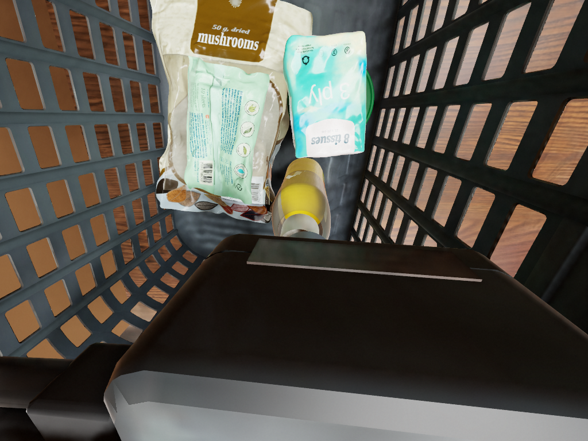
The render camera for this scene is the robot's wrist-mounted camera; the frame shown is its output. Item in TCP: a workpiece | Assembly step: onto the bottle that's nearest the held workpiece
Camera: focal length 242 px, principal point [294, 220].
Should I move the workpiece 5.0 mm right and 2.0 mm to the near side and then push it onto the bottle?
No. That move goes the wrong way. Move the workpiece 5.0 mm left and 2.0 mm to the near side. Then push it straight on.
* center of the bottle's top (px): [298, 248]
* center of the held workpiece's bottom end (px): [306, 254]
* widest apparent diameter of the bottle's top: 41 px
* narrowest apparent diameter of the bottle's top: 36 px
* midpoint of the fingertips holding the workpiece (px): [306, 251]
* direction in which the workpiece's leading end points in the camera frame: [0.06, -0.40, 0.91]
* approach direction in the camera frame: [0.07, -0.40, 0.92]
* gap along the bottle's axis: 3.2 mm
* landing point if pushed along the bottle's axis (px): [306, 251]
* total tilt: 1 degree
